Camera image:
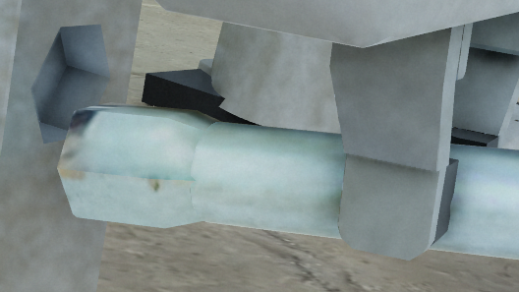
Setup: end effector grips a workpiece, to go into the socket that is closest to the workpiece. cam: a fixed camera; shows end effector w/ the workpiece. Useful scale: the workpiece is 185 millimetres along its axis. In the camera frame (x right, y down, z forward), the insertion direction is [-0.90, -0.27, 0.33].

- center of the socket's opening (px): [72, 83]
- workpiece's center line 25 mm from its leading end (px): [191, 170]
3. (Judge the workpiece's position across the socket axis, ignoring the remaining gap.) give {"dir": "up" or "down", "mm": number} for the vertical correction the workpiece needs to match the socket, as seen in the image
{"dir": "up", "mm": 15}
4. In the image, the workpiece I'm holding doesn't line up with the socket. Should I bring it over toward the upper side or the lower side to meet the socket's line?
upper
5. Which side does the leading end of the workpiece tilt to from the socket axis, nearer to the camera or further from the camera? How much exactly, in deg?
1 degree nearer
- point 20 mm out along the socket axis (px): [145, 105]
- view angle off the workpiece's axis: 59 degrees
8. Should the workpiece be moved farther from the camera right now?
Yes
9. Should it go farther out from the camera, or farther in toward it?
Farther out from the camera, 9 mm.
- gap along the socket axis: 16 mm
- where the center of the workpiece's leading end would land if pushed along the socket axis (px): [30, 139]
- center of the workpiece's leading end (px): [88, 158]
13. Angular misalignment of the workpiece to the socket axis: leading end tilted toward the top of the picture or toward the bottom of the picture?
down
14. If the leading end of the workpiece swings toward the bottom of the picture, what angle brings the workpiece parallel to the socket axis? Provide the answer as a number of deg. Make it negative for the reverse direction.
-10
